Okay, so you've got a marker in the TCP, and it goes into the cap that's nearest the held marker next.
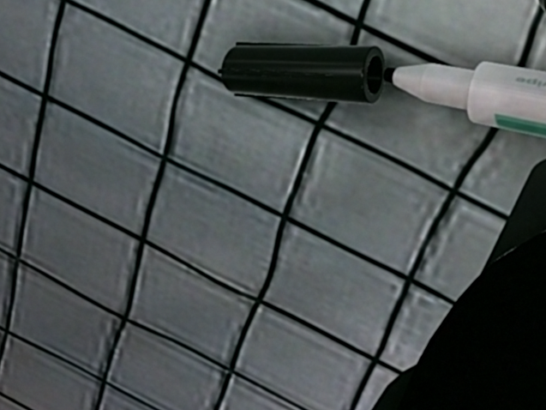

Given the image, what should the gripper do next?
Tilt the marker's rear end 7.1 deg up in the image and 10.6 deg farther from the camera, pivoting on its leading end. Then guide it straight in.

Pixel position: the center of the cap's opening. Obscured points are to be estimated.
[375, 74]

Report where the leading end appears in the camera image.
[387, 74]

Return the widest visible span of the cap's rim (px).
38 px

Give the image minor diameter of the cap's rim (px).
15 px

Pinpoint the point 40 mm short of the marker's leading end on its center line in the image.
[527, 100]

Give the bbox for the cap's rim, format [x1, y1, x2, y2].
[367, 56, 382, 93]

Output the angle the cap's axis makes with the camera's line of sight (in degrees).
67.5 deg

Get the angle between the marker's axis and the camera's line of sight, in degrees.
58.5 deg

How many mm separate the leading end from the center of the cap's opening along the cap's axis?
3.6 mm

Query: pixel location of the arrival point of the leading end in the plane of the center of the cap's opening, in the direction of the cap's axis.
[374, 73]
